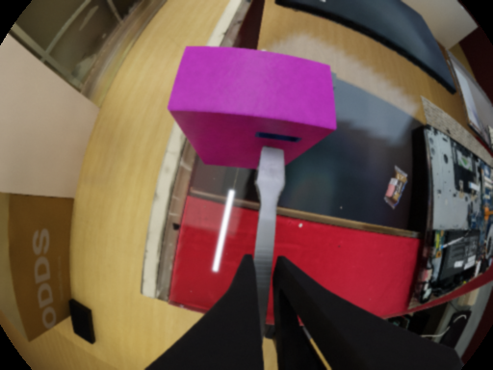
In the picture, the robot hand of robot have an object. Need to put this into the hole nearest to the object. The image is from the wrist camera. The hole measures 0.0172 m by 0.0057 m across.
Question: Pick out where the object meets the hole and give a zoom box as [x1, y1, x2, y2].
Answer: [200, 110, 340, 250]
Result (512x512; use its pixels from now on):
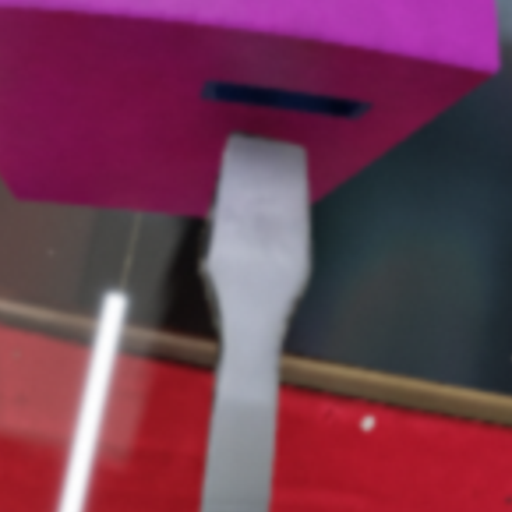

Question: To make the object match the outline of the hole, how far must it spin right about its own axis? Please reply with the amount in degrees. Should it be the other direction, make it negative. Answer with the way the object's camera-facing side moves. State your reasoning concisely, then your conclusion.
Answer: Across its leading end, its midline runs from (227, 129) to (304, 138)
Matched to the hole, that would run from (228, 129) to (304, 138)
So it's rolled about 2° left
Answer: 2

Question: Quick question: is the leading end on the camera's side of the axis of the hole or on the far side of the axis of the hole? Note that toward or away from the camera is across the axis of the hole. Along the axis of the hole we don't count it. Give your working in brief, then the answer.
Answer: Leading end at (266, 134), hole at (286, 100)
Gap along the axis ≈ 2.3 mm
Pushed straight in, it lands at (267, 116)
Its miss has a component of 17.6 px away from the camera
Scale that way ≈ 2.71 px/mm
Offset = 17.6 / 2.71 = 6.5 mm
Answer: far side
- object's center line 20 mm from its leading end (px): (256, 291)
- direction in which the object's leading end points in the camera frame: [0.09, -0.99, 0.11]
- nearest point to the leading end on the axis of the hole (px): (285, 118)
